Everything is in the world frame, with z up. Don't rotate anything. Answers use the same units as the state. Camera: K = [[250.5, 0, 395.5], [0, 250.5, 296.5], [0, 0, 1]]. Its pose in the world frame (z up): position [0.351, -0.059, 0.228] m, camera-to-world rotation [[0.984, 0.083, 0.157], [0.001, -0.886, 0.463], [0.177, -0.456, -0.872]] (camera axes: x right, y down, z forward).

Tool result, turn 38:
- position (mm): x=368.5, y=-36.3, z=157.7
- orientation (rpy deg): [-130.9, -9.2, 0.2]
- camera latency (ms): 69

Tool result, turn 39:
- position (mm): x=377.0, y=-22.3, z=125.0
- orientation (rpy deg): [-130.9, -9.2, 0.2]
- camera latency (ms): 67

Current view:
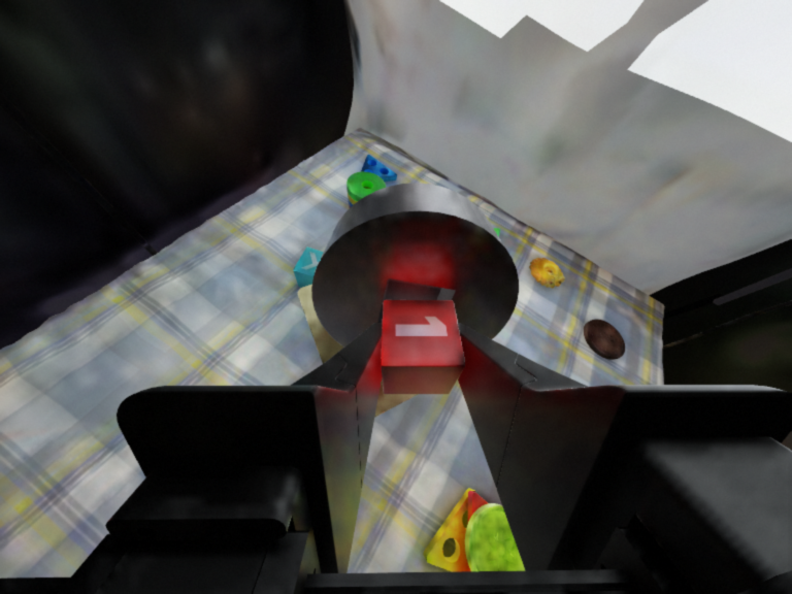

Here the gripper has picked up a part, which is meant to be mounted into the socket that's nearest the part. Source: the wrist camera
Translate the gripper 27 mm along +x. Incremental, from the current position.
x=27.0, y=0.0, z=0.0
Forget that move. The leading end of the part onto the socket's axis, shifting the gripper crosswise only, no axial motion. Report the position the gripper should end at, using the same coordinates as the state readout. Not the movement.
x=375.6, y=-21.3, z=127.2
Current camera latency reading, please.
67 ms
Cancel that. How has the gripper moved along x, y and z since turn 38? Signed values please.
x=8.5, y=14.0, z=-32.7
